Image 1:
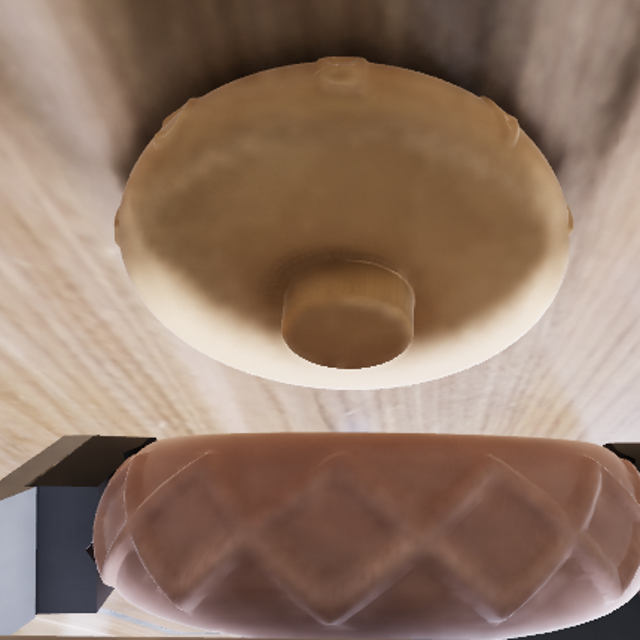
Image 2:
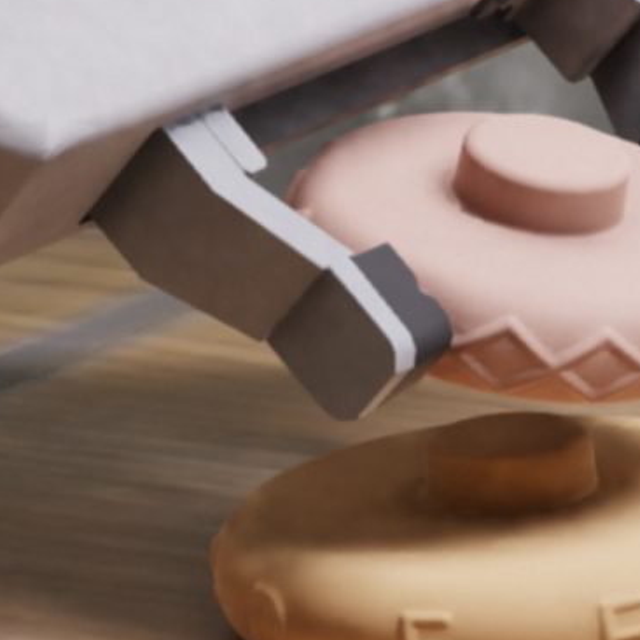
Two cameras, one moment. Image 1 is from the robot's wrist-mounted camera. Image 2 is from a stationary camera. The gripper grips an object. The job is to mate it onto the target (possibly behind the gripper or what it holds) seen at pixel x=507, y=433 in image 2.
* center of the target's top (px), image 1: (347, 339)
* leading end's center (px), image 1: (380, 444)
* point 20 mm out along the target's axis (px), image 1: (341, 449)
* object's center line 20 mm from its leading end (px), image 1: (377, 600)
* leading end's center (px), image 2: (519, 300)
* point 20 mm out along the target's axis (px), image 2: (497, 308)
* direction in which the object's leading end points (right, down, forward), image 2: [-0.17, 0.88, 0.44]
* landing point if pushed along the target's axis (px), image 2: (528, 421)
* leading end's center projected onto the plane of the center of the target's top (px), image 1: (380, 338)
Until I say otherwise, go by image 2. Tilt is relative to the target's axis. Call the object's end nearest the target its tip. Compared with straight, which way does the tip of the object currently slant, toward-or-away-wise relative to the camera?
Away from the camera
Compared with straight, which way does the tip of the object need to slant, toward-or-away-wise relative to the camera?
Toward the camera
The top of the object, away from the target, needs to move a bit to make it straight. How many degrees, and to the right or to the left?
14° to the left
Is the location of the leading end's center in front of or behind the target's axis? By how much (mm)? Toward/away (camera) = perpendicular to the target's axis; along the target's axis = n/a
behind, 5 mm
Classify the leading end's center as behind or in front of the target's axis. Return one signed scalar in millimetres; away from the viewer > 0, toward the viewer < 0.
5
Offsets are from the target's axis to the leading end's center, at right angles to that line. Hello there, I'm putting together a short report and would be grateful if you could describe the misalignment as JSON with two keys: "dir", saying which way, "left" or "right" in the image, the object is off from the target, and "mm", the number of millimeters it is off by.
{"dir": "right", "mm": 3}
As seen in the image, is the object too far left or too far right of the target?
Too far right
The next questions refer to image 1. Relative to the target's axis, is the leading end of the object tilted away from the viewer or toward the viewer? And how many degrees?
toward, 18°
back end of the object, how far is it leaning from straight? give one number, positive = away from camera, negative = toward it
+18°
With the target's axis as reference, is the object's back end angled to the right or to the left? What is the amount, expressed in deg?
left, 1°
